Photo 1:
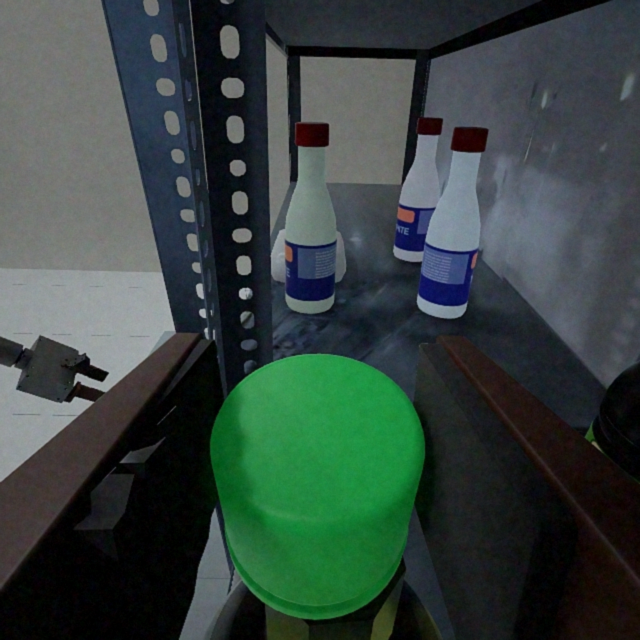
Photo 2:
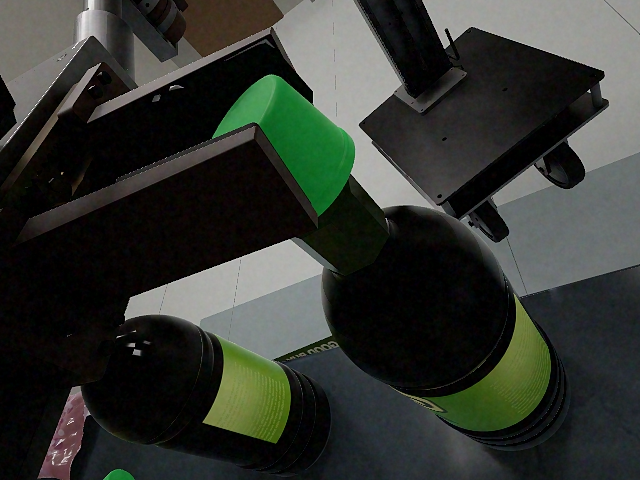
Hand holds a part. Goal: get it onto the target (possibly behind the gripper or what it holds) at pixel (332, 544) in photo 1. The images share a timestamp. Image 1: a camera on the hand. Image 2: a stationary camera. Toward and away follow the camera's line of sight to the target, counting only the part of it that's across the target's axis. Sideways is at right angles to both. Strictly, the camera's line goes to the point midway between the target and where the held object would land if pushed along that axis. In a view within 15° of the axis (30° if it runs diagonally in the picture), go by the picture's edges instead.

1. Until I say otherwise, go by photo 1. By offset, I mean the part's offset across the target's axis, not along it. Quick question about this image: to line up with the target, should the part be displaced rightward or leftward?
It should be displaced rightward.
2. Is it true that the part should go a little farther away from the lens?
No
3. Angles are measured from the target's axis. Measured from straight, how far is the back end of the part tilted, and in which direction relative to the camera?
9°, toward the camera
